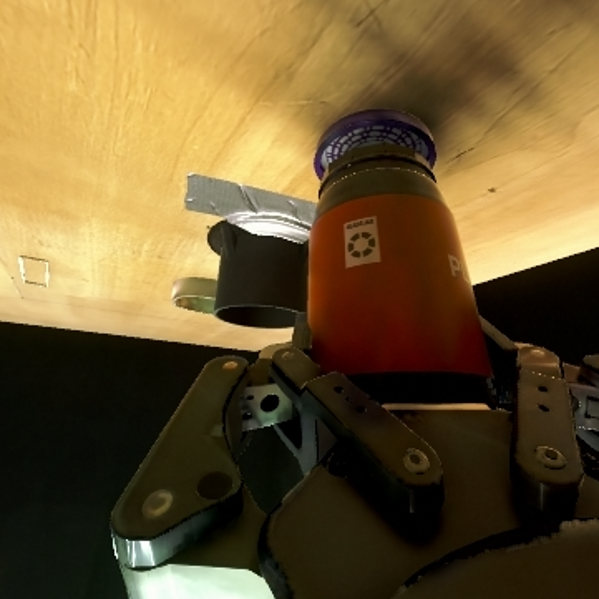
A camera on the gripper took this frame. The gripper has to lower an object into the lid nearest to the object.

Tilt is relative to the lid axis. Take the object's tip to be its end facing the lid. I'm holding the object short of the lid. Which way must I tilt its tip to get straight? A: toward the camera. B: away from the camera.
A

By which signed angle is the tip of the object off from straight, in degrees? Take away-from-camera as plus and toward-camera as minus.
+2°

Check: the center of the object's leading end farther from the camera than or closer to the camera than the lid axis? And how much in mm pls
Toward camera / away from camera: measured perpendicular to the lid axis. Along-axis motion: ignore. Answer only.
farther, 1.6 mm

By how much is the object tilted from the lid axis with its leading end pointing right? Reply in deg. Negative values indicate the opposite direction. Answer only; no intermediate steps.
-2

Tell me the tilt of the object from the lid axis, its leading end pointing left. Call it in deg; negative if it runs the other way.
2
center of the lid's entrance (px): (373, 165)
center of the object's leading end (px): (374, 182)
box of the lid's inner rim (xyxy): [320, 125, 429, 195]
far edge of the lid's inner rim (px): (375, 196)
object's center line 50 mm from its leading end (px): (383, 264)
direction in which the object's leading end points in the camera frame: [0.00, -0.88, 0.48]
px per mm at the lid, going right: 1.8
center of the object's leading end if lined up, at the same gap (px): (374, 180)
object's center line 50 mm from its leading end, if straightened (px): (379, 266)
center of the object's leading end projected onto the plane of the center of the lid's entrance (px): (373, 167)
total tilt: 3°
